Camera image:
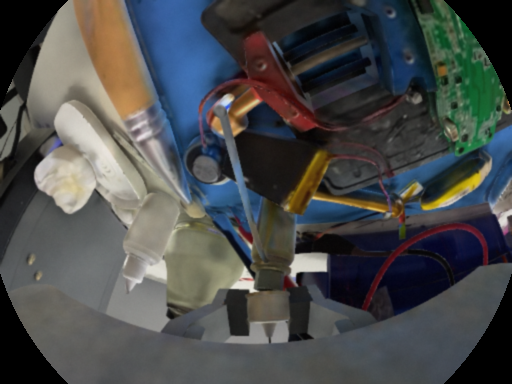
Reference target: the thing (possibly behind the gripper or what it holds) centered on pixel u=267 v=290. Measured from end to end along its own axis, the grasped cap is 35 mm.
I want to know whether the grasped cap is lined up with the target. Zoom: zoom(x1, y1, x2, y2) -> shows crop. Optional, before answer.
zoom(210, 270, 310, 370)
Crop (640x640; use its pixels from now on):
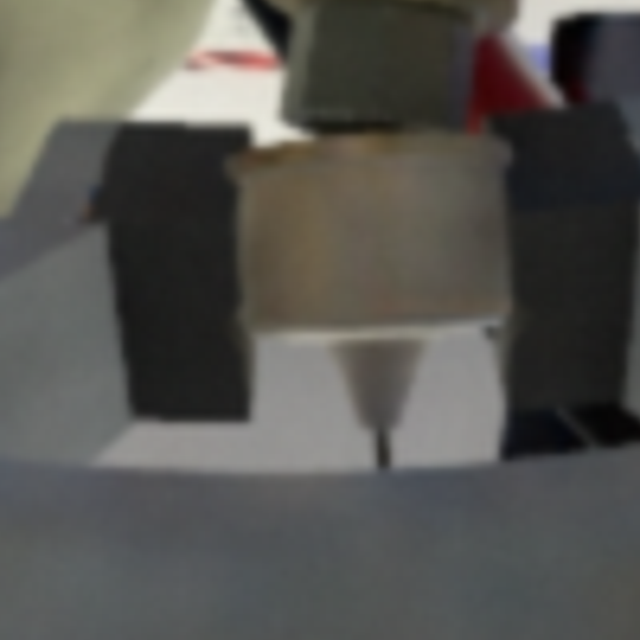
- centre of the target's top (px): (370, 132)
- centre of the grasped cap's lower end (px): (368, 159)
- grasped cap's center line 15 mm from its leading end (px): (377, 368)
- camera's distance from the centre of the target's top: 9.0 cm
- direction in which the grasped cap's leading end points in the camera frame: [-0.02, -0.74, 0.67]
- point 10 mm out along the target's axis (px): (351, 262)
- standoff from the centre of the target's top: 2.8 mm
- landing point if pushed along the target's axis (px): (374, 122)
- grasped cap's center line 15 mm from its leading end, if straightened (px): (336, 367)
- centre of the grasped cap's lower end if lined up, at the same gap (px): (365, 168)
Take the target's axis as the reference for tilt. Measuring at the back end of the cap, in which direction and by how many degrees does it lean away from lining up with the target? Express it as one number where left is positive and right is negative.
-10°
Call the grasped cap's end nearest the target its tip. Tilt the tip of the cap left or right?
Right
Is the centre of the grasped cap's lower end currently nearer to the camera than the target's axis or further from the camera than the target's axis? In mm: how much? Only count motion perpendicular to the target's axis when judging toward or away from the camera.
Hard to tell from this view: somewhere between 10.0 mm nearer and 2.0 mm further. I'd look again from closer, or from another side.
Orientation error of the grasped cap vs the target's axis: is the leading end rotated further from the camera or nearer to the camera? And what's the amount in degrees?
further, 1°
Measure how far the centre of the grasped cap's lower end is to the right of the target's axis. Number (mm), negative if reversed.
+0.1
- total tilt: 10°
